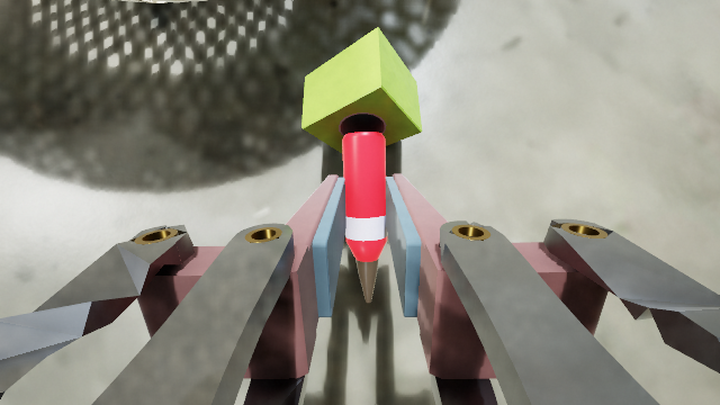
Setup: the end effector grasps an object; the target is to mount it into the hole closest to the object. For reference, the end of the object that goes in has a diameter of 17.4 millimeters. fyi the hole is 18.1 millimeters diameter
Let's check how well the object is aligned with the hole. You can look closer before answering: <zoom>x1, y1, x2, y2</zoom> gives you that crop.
<zoom>220, 60, 480, 320</zoom>
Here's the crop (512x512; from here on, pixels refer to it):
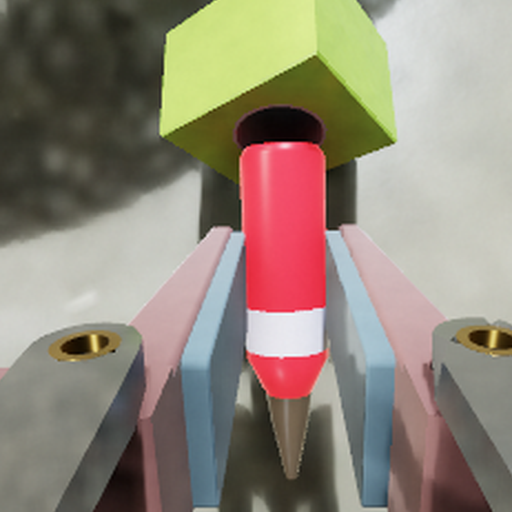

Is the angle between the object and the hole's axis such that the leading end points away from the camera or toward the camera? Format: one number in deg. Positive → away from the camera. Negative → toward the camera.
-27

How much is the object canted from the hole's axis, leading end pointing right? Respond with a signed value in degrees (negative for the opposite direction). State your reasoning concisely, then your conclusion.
Leading end at [281, 147]
50 mm back along its center line: [288, 381]
If it were straight, that would be at [287, 392]
The difference has a component of 1.5 px right
At about 5.1 px/mm, that's 1.5 / 5.1 = 0.3 mm
Its back end leans asin(0.3 / 50) = 0° that way
So: 0
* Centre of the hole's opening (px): [279, 135]
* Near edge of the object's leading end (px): [281, 141]
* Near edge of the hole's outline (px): [278, 106]
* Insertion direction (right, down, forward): [-0.02, -0.94, 0.34]
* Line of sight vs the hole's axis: 54°
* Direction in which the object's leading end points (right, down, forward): [-0.03, -0.99, -0.13]
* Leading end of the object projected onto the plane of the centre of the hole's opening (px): [281, 133]
